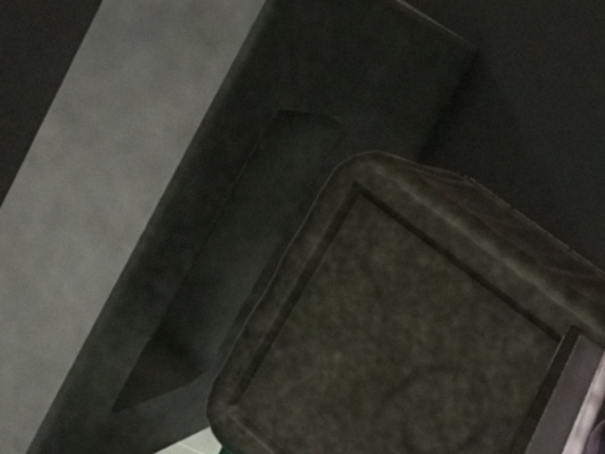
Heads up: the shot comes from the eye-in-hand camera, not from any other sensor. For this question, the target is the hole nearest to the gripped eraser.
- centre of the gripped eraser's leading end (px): (321, 285)
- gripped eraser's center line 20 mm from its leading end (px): (413, 358)
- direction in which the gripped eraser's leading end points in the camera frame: [-0.73, -0.59, 0.35]
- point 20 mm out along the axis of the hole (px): (333, 325)
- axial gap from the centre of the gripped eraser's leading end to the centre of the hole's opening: 16.8 mm
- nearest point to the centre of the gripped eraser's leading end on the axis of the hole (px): (317, 315)
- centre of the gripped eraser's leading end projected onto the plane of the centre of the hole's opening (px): (232, 227)
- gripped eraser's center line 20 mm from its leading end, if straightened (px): (427, 355)
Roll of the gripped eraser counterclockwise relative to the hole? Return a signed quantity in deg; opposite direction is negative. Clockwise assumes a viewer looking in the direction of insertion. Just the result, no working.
1
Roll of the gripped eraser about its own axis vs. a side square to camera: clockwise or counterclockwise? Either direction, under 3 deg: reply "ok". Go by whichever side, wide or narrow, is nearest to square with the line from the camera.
counterclockwise
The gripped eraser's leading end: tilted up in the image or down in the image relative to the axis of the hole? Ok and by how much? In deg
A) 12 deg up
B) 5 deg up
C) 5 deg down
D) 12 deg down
B
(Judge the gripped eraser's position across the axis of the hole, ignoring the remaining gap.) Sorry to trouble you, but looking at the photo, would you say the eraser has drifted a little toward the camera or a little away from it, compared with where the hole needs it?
toward
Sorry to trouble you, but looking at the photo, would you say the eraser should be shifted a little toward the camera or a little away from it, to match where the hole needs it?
away
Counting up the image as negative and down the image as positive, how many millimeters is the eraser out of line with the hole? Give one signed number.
-4.3 mm
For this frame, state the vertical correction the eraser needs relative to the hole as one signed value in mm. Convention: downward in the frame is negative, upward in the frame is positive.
-4.3 mm
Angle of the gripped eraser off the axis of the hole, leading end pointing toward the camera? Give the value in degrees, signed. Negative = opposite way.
-16
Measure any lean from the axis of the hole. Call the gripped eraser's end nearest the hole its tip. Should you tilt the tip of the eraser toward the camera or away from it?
toward
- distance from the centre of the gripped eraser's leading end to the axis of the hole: 11.1 mm
